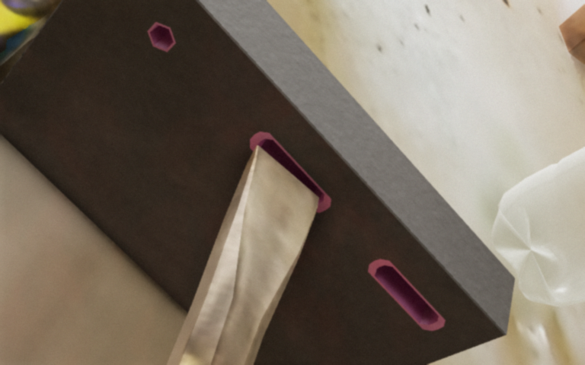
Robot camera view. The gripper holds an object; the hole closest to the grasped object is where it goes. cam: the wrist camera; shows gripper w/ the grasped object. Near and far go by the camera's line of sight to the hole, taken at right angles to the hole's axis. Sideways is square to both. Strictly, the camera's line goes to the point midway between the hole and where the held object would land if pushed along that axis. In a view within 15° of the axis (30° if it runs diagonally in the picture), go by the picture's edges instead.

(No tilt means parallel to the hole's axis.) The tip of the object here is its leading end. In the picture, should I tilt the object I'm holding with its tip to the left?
No

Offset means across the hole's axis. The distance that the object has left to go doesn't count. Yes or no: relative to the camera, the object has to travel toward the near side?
No

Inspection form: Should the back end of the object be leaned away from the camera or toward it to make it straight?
The back end should be leaned 2.7° toward the camera.

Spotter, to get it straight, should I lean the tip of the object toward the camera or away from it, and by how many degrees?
Away from the camera, 2.7°

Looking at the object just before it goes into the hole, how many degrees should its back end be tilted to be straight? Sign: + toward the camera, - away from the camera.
+2.7°
